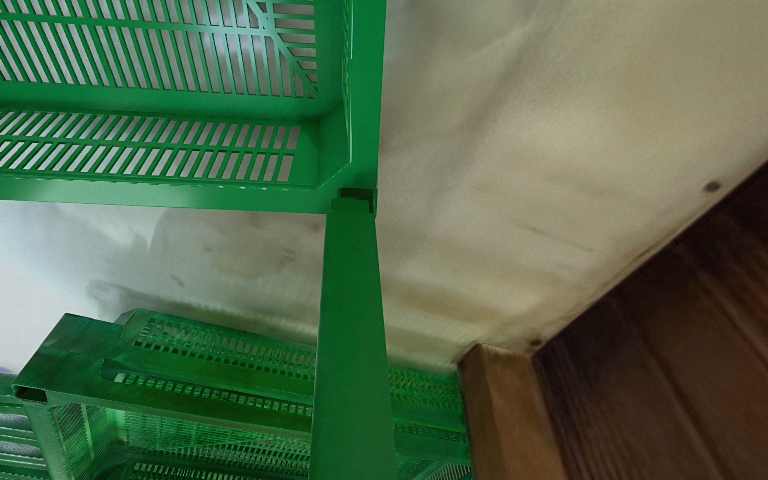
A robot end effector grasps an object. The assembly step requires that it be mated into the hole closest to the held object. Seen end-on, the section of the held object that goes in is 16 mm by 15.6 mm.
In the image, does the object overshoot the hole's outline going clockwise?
Yes.

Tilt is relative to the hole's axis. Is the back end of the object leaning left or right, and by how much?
Right, 4°

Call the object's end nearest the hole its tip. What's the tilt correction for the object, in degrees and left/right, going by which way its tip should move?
4° right

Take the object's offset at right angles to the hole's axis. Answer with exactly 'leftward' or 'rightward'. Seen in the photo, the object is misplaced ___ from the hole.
leftward

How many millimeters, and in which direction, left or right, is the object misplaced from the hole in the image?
2.8 mm, left
